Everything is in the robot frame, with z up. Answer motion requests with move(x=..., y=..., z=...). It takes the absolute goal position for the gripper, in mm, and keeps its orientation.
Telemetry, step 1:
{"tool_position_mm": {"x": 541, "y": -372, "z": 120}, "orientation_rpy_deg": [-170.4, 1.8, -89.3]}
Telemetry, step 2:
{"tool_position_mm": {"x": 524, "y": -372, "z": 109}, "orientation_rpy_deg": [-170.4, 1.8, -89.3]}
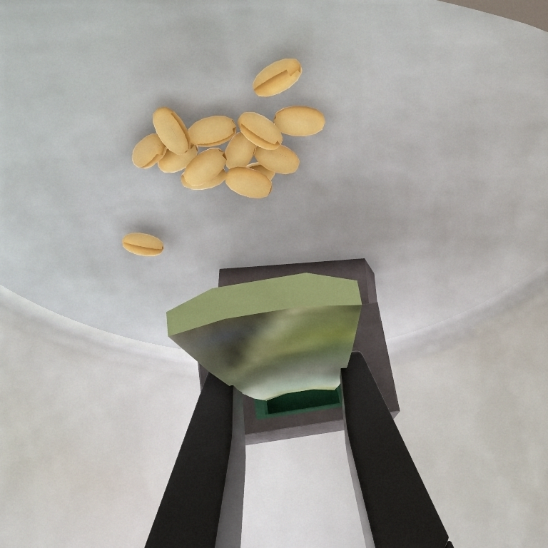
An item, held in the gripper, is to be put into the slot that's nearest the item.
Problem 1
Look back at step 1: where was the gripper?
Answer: {"x": 541, "y": -372, "z": 120}
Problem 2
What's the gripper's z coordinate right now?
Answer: 109 mm
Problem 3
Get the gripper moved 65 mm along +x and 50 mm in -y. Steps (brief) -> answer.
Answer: Now at {"x": 524, "y": -372, "z": 109}
Move by {"x": 65, "y": -50, "z": 0}
x: 524 + 65 = 589
y: -372 - 50 = -422
z: 109 + 0 = 109
So: move(x=589, y=-422, z=109)
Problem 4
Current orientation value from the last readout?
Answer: [-170.4, 1.8, -89.3]
